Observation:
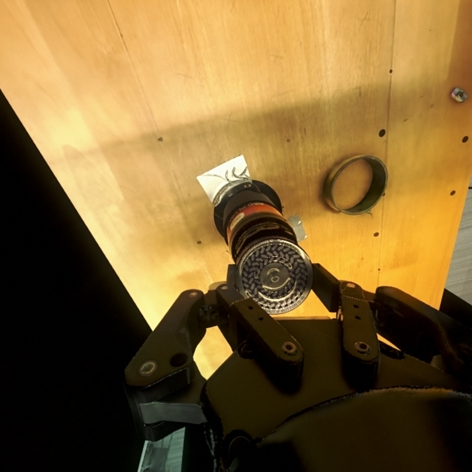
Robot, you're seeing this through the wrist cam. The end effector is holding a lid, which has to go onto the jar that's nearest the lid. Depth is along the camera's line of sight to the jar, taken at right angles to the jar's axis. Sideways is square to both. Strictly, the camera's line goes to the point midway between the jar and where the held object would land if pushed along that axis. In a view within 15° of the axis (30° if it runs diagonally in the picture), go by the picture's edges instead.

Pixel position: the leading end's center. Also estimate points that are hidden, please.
x=272, y=273
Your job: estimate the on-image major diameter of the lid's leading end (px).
77
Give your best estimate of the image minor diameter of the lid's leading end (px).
74
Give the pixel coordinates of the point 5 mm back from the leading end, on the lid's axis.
x=273, y=275
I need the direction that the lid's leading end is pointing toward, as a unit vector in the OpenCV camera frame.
[-0.01, -0.10, 0.99]
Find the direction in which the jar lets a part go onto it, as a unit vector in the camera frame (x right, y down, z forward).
[-0.08, -0.39, 0.92]
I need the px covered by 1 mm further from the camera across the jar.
0.9
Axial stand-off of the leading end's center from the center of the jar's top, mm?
14.2 mm
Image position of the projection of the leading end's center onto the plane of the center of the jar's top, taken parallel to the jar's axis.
x=268, y=265
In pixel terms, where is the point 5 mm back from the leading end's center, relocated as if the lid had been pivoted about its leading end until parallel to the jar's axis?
x=274, y=277
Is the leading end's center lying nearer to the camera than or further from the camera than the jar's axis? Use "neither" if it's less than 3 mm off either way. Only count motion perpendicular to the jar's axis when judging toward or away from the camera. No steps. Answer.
further
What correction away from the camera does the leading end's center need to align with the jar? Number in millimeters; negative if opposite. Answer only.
-6.4
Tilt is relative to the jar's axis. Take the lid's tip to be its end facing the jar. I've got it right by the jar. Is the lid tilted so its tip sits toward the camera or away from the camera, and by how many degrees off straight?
Tip away from the camera, 17°
